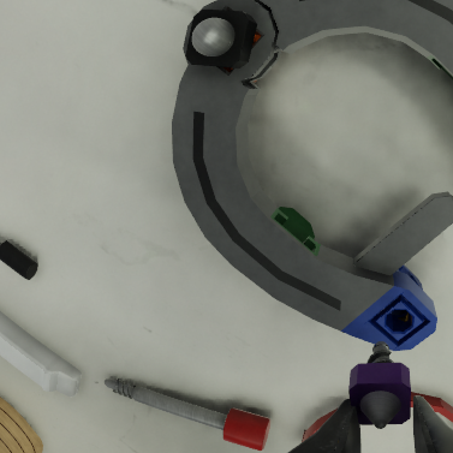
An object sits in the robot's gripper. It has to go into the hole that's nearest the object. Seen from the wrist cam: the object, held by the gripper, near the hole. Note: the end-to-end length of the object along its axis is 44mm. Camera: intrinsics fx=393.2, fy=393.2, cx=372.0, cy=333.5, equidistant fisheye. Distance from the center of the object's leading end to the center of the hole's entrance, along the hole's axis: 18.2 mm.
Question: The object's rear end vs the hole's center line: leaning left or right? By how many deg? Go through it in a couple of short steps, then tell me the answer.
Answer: Leading end at x=381, y=345
30 mm back along its center line: x=380, y=397
If it were straight, that would be at x=382, y=396
The difference has a component of 1.5 px left
At about 2.81 px/mm, that's 1.5 / 2.81 = 0.5 mm
Its rear end leans asin(0.5 / 30) = 1° that way, so its leading end points right
Final answer: Left, 1°

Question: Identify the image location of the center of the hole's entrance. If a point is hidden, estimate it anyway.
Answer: x=399, y=321

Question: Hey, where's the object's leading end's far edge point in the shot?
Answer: x=381, y=351

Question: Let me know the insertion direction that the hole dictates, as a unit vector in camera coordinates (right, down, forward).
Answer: [0.01, -0.57, 0.82]

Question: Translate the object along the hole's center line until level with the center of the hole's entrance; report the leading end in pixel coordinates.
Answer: x=380, y=321

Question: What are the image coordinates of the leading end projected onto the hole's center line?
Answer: x=401, y=345
